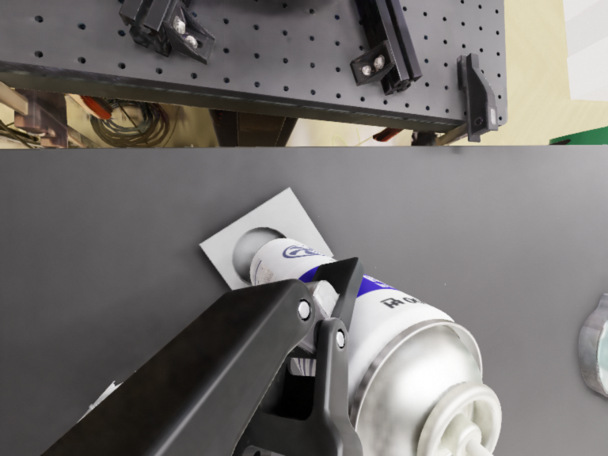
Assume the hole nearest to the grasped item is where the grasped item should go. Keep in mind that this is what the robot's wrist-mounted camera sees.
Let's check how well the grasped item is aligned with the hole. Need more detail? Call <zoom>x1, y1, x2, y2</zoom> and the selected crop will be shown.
<zoom>210, 116, 550, 456</zoom>
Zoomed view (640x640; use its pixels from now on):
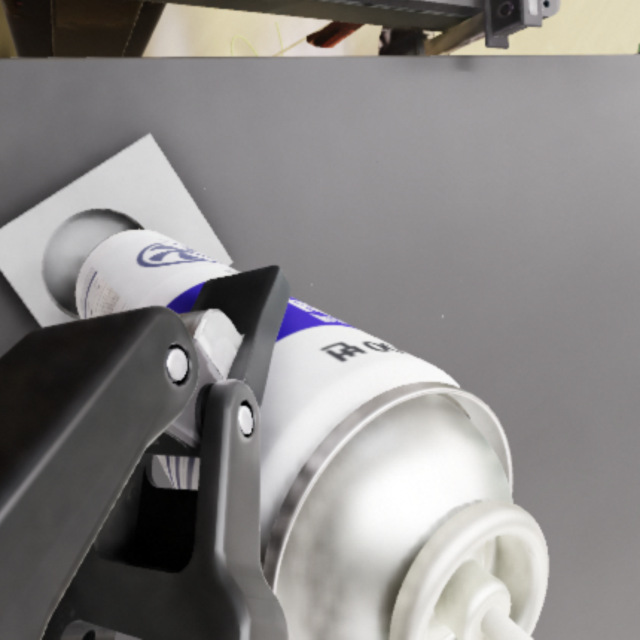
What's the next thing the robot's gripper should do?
Swing the grasped item's back end 8° to the left and 8° toward the top of the picture, pivoting on its leading end. Shift the grasped item 15 mm to the left and 9 mm toward the top of the picture. Then guide it straight in.
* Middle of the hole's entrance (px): (100, 265)
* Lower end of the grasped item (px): (132, 285)
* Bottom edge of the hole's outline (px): (100, 323)
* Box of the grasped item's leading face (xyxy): [75, 229, 184, 340]
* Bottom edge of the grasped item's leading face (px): (130, 340)
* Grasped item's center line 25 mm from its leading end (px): (148, 300)
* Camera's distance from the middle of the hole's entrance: 24.9 cm
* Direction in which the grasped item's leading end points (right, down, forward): [-0.38, -0.12, 0.92]
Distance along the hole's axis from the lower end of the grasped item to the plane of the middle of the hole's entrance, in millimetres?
Unclear when looking along the axis: probably 0 to 24 mm. A side view would settle it.
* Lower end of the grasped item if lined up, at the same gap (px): (103, 268)
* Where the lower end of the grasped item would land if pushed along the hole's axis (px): (128, 282)
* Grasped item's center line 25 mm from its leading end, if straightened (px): (141, 293)
